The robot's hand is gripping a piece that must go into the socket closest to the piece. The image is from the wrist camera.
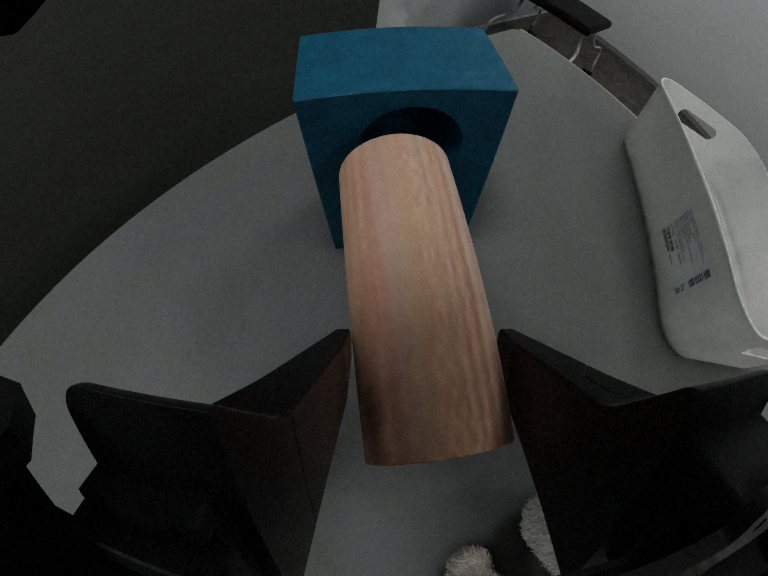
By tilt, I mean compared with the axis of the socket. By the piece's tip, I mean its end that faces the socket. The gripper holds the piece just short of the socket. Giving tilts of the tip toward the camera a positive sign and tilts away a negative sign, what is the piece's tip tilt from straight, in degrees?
-3°
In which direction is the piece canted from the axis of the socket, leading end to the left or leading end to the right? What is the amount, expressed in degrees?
1° left
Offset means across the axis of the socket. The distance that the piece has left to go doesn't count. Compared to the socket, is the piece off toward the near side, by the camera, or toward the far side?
Toward the near side, 3 mm.
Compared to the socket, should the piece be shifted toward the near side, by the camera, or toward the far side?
Toward the far side, 3 mm.
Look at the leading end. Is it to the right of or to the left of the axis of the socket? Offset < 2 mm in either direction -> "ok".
left
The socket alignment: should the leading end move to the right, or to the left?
right
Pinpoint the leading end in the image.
(394, 173)
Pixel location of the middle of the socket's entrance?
(410, 146)
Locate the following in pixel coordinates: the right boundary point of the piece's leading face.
(448, 164)
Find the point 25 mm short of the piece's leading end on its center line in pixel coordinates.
(403, 225)
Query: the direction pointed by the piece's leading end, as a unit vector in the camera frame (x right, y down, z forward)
[-0.12, -0.91, 0.40]
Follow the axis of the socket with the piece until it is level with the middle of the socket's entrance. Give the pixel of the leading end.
(389, 145)
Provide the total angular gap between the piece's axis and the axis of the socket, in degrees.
3
